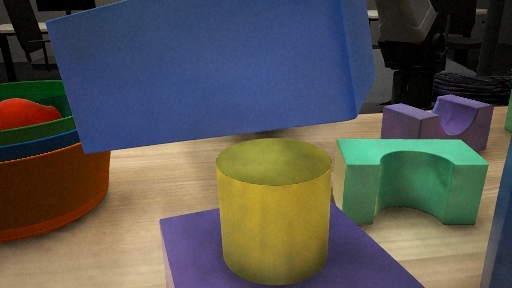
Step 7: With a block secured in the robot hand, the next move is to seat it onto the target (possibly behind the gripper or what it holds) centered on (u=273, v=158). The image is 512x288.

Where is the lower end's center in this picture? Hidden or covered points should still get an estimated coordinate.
(251, 109)
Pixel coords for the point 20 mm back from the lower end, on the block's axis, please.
(239, 48)
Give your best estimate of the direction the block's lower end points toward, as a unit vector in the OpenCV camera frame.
[0.19, 0.96, 0.22]
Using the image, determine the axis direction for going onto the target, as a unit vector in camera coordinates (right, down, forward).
[0.02, 0.93, 0.36]
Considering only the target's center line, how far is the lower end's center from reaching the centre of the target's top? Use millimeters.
15 mm
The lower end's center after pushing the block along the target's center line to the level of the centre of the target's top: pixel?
(252, 152)
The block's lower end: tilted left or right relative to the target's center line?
right
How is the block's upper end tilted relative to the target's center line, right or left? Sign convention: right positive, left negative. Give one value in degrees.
-10
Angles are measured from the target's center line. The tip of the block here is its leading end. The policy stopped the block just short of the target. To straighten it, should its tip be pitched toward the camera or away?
Its tip should be pitched away from the camera.
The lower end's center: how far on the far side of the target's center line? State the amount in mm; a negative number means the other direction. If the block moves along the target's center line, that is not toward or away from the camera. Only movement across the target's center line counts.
6
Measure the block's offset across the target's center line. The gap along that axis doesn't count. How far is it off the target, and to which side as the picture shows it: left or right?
7 mm to the left
